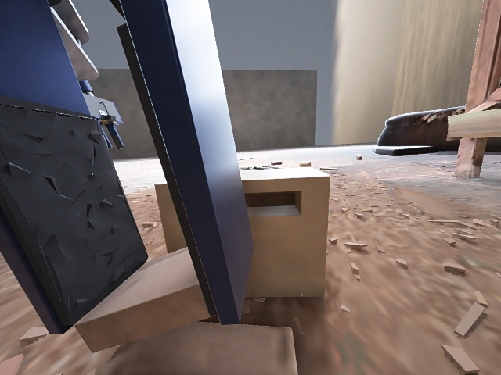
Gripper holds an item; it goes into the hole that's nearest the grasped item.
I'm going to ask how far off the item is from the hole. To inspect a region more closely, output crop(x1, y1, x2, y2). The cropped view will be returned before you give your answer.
crop(80, 75, 380, 375)
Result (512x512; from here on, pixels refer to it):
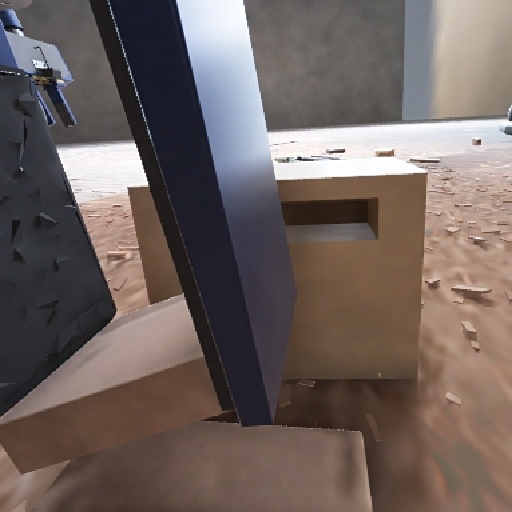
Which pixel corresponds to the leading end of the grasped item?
(191, 309)
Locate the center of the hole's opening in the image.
(309, 221)
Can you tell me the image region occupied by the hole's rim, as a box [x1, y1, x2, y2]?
[240, 197, 378, 244]
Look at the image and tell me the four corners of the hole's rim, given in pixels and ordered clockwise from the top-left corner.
(240, 203), (378, 197), (378, 239), (244, 244)
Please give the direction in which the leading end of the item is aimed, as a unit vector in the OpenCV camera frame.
[0.07, -0.18, 0.98]
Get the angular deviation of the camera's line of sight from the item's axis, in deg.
38 degrees
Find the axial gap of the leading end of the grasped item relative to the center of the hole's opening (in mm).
25.9 mm
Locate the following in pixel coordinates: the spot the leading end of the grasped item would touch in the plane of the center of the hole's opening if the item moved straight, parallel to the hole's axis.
(225, 253)
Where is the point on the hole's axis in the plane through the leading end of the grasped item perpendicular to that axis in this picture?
(311, 266)
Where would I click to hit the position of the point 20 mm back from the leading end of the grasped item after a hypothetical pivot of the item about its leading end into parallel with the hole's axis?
(135, 399)
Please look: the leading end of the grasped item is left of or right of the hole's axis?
left
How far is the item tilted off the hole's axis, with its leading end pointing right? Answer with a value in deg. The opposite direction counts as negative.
2
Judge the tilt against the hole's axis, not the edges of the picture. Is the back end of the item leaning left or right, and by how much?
Left, 2°
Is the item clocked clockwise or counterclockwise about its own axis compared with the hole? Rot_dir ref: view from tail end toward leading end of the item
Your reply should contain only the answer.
counterclockwise
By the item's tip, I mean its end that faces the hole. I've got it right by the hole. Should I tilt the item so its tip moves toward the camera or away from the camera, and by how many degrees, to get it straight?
Tip toward the camera, 3°
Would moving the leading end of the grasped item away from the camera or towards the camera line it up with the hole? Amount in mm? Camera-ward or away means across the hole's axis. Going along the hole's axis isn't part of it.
towards, 17.5 mm
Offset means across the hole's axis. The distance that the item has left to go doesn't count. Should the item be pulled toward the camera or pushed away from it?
pulled
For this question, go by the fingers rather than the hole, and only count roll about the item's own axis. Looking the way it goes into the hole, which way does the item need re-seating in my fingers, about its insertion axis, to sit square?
Clockwise
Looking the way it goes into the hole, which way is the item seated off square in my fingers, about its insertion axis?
Counterclockwise
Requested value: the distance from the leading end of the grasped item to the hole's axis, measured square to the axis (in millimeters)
26.4 mm
